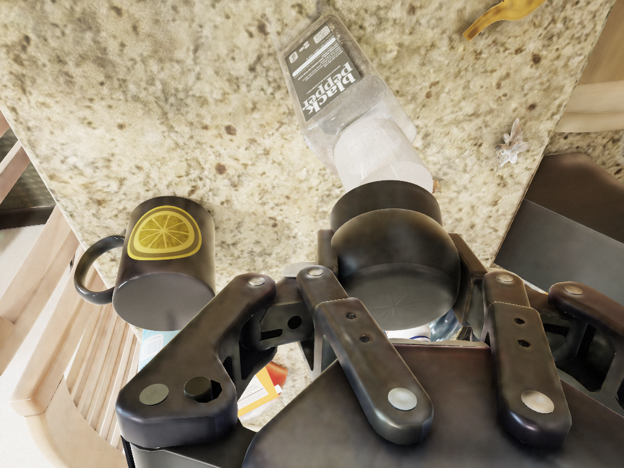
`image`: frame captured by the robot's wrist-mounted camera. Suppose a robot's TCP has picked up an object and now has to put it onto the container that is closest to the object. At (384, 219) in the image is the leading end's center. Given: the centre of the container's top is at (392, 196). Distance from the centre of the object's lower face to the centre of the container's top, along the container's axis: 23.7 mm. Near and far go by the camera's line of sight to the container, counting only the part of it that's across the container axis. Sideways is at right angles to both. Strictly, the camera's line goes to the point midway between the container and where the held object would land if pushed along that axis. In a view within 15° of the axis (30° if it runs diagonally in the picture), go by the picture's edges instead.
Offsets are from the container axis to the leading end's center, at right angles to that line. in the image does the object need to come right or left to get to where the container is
right

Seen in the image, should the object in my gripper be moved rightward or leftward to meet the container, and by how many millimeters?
Rightward, 8.2 mm

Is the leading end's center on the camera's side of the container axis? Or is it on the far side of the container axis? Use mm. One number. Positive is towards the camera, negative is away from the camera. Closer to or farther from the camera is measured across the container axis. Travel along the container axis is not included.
13.0

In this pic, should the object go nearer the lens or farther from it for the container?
Farther

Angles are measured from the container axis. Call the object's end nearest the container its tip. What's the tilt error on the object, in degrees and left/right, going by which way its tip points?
13.2° right

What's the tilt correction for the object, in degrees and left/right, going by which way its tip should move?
13.2° left

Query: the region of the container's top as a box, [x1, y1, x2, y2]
[352, 161, 433, 227]

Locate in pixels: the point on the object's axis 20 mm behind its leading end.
(387, 256)

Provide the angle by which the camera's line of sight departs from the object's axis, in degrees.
48.2

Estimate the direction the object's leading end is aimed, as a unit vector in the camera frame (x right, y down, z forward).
[0.03, -0.76, 0.65]

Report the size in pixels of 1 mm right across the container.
2.1

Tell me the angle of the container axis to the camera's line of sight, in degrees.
45.0

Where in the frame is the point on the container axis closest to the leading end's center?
(409, 229)

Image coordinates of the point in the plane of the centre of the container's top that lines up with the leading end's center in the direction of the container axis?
(368, 186)
